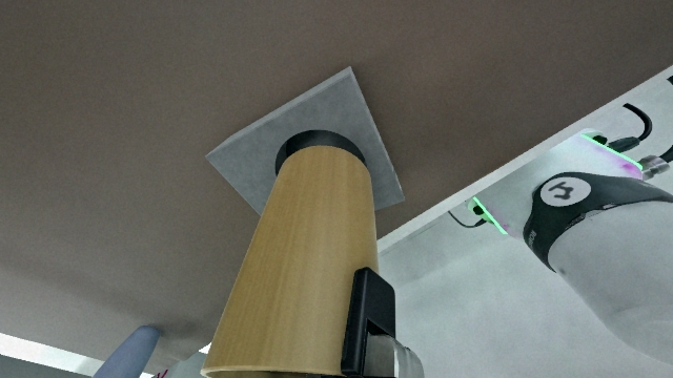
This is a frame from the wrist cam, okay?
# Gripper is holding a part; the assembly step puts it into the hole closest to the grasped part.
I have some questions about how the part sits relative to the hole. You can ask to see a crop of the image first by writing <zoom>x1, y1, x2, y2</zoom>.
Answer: <zoom>150, 38, 490, 378</zoom>
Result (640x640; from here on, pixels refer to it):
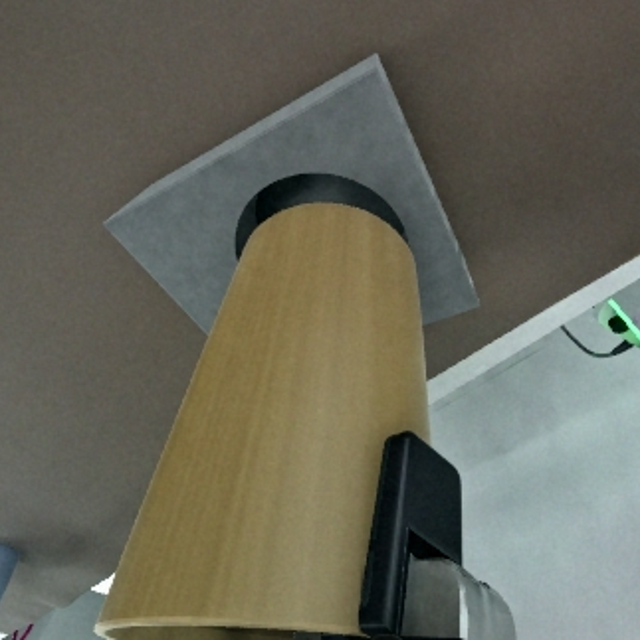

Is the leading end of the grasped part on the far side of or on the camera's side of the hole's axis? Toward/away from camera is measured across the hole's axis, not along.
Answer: far side

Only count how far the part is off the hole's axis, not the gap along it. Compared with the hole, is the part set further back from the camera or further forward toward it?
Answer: Further back

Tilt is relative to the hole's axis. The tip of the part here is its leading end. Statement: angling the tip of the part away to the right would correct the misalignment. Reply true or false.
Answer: true

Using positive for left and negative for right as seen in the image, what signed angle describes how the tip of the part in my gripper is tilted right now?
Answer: 2°

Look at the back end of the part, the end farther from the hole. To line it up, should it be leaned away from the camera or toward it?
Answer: Toward it

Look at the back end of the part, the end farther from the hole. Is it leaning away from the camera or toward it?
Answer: Away

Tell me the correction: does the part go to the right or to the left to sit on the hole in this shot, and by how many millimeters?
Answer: To the left, 5.2 millimeters

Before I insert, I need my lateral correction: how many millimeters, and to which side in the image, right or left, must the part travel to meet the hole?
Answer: 5.2 mm, left

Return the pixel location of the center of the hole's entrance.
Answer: (321, 258)

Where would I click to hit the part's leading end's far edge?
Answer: (317, 328)

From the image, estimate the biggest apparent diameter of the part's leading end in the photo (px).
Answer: 169

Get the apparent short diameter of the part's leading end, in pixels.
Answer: 128

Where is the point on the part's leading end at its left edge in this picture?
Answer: (244, 259)

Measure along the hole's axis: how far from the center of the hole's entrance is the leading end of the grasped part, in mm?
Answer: 6.6 mm

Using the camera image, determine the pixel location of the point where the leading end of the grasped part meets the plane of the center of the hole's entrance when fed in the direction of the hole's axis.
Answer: (330, 267)
